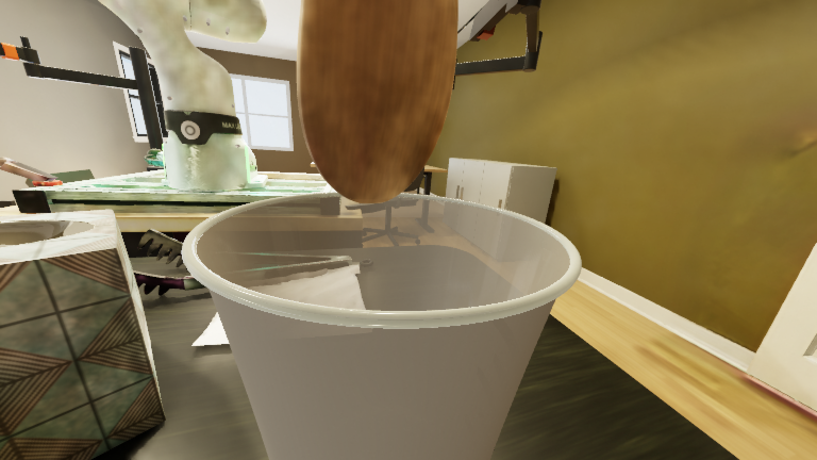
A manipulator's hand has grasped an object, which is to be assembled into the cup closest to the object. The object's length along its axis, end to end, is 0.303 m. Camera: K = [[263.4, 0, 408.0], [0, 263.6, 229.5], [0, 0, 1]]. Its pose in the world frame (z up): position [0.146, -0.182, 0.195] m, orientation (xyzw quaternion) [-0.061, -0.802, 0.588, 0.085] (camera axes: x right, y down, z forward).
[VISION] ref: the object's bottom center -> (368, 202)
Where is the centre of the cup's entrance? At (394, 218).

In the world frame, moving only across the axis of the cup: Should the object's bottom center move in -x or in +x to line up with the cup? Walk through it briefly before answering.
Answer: Move right ≈ 8.4 mm, along [-0.99, 0.11, 0.00]
Move away from the camera ≈ -13.8 mm, along [-0.11, -0.99, 0.00]
x: 8.4 × -0.99 + -13.8 × -0.11 = -6.8 mm
So: -x
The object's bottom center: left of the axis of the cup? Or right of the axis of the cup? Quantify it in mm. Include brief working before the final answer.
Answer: Bottom at (368, 202), cup at (394, 218)
Gap along the axis ≈ 1.7 mm
Pushed straight in, it lands at (368, 207)
Its miss has a component of 25.9 px left
Scale that way ≈ 3.09 px/mm
Offset = 25.9 / 3.09 = 8.4 mm
So: 8.4 mm left
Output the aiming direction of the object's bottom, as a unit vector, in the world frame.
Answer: [0.05, -0.05, -1.00]
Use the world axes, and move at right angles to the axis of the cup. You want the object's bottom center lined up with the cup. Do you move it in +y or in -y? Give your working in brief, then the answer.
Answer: Move right ≈ 8.4 mm, along [-0.99, 0.11, 0.00]
Move away from the camera ≈ -13.8 mm, along [-0.11, -0.99, 0.00]
y: 8.4 × 0.11 + -13.8 × -0.99 = 14.6 mm
So: +y
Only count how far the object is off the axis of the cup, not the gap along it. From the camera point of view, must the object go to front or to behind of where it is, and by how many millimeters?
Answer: To front, 13.8 mm
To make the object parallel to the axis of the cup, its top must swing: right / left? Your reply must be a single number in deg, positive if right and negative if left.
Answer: -3
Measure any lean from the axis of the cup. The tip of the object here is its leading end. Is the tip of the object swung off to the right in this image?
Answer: No.
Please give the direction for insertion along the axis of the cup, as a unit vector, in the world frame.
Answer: [0.00, 0.00, -1.00]
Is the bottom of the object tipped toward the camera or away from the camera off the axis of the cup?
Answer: Away
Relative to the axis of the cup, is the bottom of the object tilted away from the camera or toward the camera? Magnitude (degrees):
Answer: 2° away
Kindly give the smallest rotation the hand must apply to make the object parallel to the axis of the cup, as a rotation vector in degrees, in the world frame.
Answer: [3, 3, 0]
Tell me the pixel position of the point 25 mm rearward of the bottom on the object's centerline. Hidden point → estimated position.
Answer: (374, 125)
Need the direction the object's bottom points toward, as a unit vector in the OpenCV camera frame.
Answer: [-0.12, 0.94, 0.33]
